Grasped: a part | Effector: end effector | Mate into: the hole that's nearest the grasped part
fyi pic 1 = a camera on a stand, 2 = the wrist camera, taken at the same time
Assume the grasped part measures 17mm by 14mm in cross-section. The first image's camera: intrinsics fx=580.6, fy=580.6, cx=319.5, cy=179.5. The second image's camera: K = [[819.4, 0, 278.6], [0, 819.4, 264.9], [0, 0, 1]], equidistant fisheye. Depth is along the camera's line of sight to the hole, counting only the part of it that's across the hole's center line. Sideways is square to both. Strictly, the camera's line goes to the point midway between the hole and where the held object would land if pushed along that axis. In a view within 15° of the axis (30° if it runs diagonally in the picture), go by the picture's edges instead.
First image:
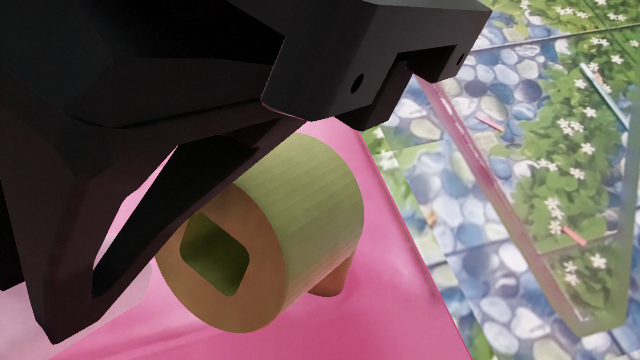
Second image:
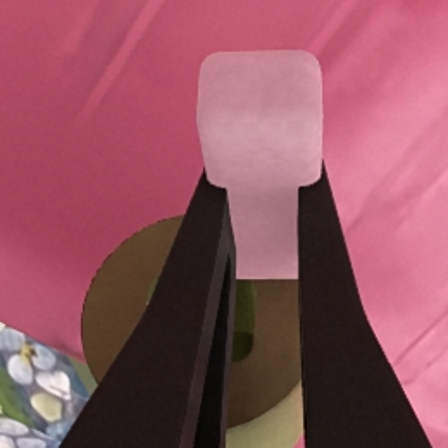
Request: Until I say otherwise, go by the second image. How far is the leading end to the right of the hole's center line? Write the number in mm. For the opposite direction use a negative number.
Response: 15
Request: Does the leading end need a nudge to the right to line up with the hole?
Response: No
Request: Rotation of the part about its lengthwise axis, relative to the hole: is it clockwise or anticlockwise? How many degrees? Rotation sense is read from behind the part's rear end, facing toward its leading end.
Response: Anticlockwise, 2 degrees
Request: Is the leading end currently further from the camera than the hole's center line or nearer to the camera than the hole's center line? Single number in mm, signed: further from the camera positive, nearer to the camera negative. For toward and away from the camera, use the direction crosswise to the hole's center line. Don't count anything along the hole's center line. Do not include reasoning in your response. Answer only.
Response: 5
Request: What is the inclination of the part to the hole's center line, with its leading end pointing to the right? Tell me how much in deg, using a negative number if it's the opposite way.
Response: 1
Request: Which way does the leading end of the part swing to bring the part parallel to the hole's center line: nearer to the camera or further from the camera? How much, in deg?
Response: Nearer, 1 degree
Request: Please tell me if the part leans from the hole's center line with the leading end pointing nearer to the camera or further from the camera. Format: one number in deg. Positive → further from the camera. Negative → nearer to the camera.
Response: 1
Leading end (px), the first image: (131, 265)
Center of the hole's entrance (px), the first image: (213, 254)
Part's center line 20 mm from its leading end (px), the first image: (68, 298)
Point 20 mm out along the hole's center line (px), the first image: (160, 286)
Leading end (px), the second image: (271, 250)
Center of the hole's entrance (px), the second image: (199, 316)
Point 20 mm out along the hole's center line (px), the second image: (189, 271)
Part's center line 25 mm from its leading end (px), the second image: (265, 179)
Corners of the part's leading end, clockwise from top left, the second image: (229, 219), (313, 218), (315, 281), (227, 282)
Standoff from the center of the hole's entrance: 15 mm
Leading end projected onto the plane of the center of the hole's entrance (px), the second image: (272, 284)
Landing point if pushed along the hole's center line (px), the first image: (170, 244)
